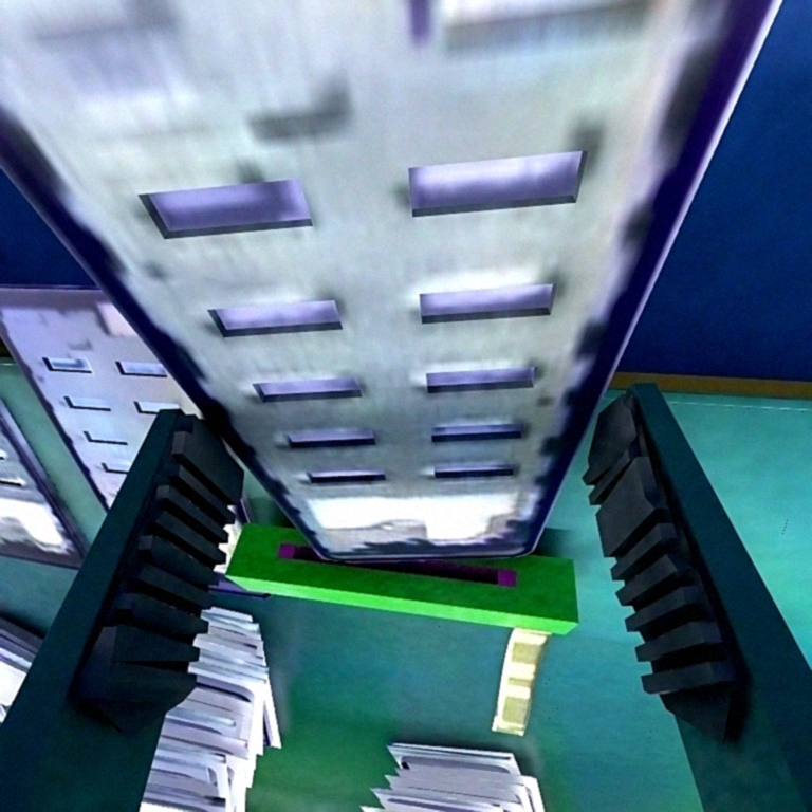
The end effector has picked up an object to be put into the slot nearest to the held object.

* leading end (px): (425, 555)
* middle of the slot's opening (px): (392, 563)
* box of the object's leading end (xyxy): [337, 549, 517, 562]
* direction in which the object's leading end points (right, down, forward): [0.09, 0.60, 0.79]
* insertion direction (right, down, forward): [0.09, 0.60, 0.80]
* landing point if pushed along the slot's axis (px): (425, 557)
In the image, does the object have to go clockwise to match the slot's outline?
Yes.
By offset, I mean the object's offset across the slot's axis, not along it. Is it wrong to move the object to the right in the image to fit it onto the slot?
Yes
